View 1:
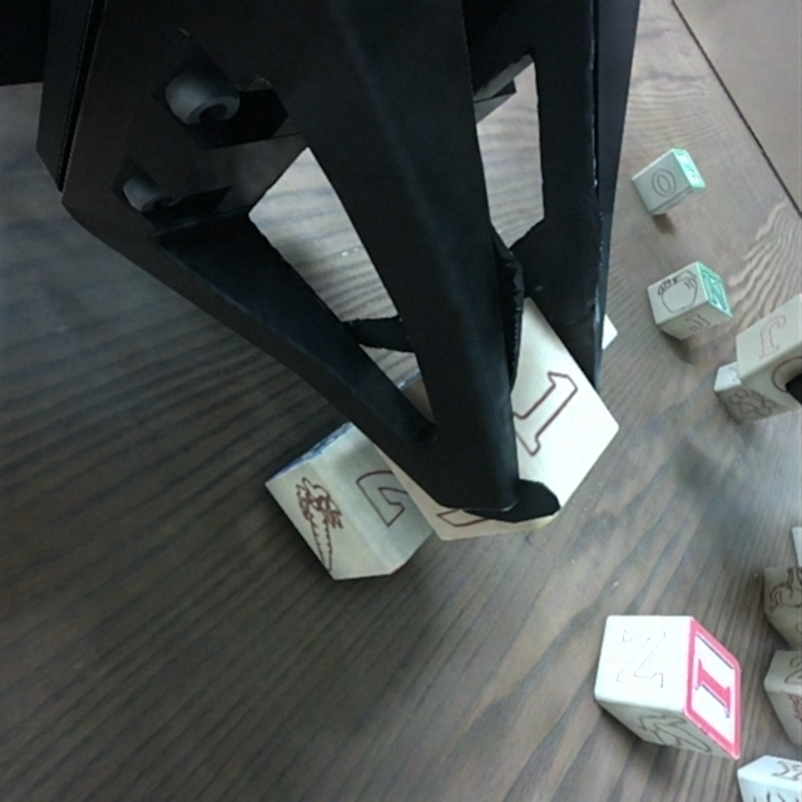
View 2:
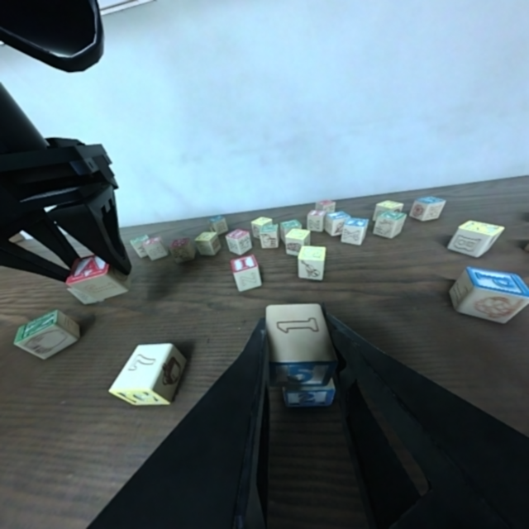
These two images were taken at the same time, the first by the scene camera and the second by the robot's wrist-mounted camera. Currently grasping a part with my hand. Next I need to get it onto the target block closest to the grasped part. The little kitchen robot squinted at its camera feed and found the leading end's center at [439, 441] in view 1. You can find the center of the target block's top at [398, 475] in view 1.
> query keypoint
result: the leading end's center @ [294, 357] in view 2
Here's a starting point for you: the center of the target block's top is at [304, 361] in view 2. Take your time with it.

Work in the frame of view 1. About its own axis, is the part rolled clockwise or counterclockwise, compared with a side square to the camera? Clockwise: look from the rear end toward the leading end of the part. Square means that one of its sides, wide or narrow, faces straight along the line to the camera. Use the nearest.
counterclockwise

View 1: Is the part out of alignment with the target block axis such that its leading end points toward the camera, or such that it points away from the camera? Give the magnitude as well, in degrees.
4 deg away

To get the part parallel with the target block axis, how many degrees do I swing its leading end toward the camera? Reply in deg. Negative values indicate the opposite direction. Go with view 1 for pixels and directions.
4

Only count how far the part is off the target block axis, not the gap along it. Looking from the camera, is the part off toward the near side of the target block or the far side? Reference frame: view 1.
Far side

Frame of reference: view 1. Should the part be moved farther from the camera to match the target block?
No
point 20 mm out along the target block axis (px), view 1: [455, 453]
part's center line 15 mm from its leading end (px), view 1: [483, 422]
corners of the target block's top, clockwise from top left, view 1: [314, 454], [397, 391], [467, 492], [398, 572]
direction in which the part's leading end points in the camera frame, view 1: [-0.51, 0.31, 0.81]
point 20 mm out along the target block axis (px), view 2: [304, 345]
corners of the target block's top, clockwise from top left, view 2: [280, 340], [320, 337], [335, 389], [284, 391]
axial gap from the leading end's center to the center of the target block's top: 11 mm
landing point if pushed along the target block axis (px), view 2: [294, 365]
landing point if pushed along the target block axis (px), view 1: [409, 453]

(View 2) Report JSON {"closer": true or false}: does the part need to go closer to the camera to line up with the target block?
{"closer": false}
